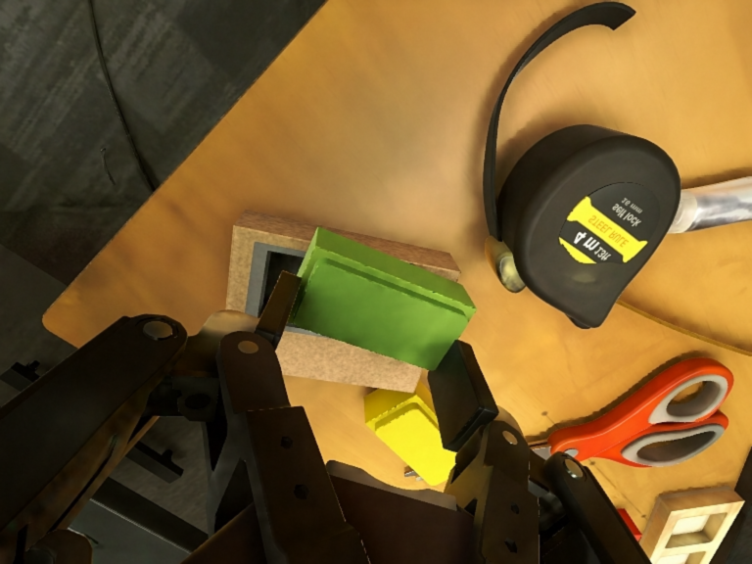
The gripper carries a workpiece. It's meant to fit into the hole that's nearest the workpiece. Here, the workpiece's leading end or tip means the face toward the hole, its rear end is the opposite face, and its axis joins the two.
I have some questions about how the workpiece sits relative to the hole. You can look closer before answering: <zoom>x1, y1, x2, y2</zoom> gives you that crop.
<zoom>190, 40, 620, 470</zoom>
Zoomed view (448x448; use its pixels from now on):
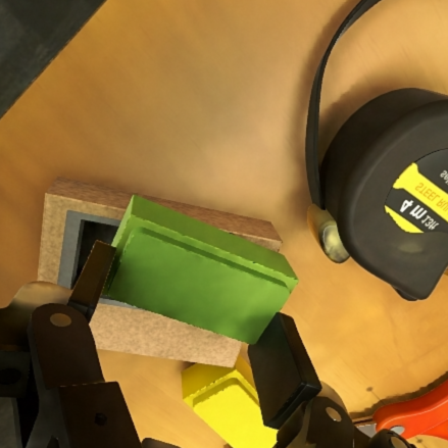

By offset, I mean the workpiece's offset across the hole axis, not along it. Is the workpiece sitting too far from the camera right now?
No

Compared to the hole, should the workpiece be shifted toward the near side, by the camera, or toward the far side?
Toward the far side, 6 mm.

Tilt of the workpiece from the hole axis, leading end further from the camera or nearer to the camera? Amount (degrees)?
0.9° further

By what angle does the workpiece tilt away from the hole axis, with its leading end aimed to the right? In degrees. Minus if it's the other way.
-0.2

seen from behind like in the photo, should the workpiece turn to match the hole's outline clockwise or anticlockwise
anticlockwise

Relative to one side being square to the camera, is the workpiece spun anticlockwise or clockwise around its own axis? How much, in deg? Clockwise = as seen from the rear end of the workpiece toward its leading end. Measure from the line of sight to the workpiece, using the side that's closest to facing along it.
33.5° clockwise

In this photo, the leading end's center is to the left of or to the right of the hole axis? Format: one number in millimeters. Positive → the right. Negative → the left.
+15

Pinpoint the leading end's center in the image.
(194, 260)

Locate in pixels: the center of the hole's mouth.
(157, 272)

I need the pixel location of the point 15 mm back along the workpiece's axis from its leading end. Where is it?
(198, 279)

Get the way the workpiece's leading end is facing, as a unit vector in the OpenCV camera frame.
[-0.08, -0.46, 0.89]

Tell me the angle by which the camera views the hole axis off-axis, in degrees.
30.9

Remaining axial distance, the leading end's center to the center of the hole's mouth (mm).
3 mm

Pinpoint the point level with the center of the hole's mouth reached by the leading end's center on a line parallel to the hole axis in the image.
(194, 256)
